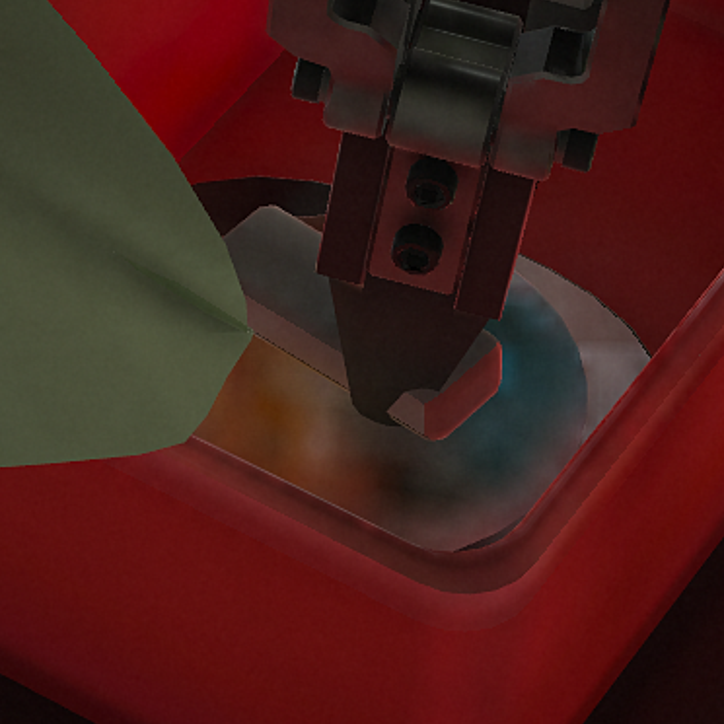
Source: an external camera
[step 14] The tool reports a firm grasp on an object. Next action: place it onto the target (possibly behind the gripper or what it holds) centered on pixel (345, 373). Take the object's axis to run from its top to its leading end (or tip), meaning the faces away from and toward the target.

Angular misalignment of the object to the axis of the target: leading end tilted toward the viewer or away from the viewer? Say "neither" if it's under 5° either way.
neither
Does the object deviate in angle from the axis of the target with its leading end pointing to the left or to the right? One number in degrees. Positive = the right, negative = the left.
3
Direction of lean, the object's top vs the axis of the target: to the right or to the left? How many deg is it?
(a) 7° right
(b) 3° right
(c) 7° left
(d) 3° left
d
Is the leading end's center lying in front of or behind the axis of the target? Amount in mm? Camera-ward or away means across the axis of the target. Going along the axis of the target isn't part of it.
0 mm
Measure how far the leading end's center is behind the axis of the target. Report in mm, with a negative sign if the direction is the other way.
0
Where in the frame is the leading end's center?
[350, 349]
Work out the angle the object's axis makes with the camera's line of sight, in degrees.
44°
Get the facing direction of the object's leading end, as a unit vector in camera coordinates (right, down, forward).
[-0.01, 0.71, 0.70]
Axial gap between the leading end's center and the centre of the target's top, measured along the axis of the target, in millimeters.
4 mm
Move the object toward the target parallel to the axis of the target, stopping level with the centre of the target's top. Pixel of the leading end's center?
[349, 371]
